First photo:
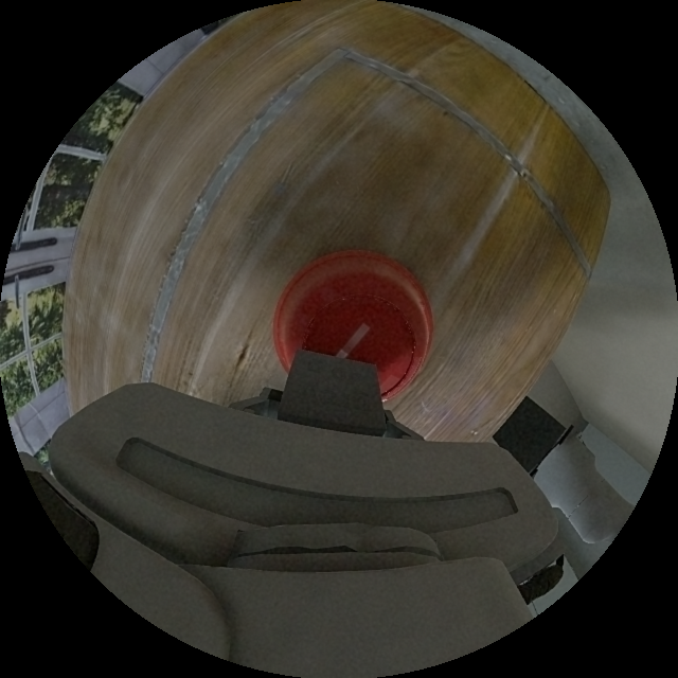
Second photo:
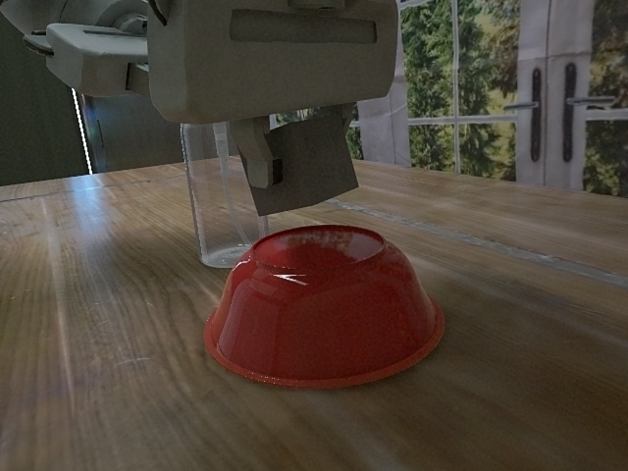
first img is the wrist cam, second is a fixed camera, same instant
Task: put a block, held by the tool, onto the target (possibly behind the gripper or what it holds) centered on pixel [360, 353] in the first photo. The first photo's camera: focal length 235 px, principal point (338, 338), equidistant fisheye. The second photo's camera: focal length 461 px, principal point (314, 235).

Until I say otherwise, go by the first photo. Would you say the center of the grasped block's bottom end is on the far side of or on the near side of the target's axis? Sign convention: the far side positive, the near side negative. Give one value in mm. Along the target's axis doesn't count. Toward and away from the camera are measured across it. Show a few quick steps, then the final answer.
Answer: The first photo: leading end at (328, 386), target at (360, 353)
The second photo: leading end at (309, 202), target at (318, 244)
Let g be the gap along the axis, d the offset away from the first photo's camera, and s the offset to the right in the first photo
s ≈ -25.6 mm
In the first photo it looks 16.5 mm out along the axis: 0.36 g + 0.92 d + 0.18 s = 16.5
In the second photo it looks 31.0 mm out along the axis: 0.95 g + 0.11 d - 0.3 s = 31.0
Solving: g = 22.9 mm, d = 14.0 mm
Answer: 14.0
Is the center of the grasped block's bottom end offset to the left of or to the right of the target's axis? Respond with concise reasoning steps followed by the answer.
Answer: Leading end at (328, 386), target at (360, 353)
Gap along the axis ≈ 23.0 mm
Pushed straight on, it lands at (329, 372)
Its miss has a component of 32.6 px left
Scale that way ≈ 1.27 px/mm
Offset = 32.6 / 1.27 = 25.7 mm
Answer: left
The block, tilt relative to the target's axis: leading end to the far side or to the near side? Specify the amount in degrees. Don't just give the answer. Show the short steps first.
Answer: If it were straight, the block would be seen about 28° from end-on
It's seen about 43° from end-on
Its tail end leans 43 - 28 = 15° to the far side, so its leading end points to the near side
Answer: near side, 15 degrees
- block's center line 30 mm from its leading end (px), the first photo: (325, 418)
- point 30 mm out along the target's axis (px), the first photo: (364, 368)
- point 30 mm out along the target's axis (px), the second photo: (315, 201)
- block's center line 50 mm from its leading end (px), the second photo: (289, 133)
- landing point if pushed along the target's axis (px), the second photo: (311, 232)
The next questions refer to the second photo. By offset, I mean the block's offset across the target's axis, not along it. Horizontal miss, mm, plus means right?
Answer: -4.1 mm
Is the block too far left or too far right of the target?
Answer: left
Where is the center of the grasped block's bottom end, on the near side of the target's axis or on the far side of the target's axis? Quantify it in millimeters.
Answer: far side, 28.9 mm
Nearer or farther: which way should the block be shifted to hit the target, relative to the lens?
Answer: Nearer
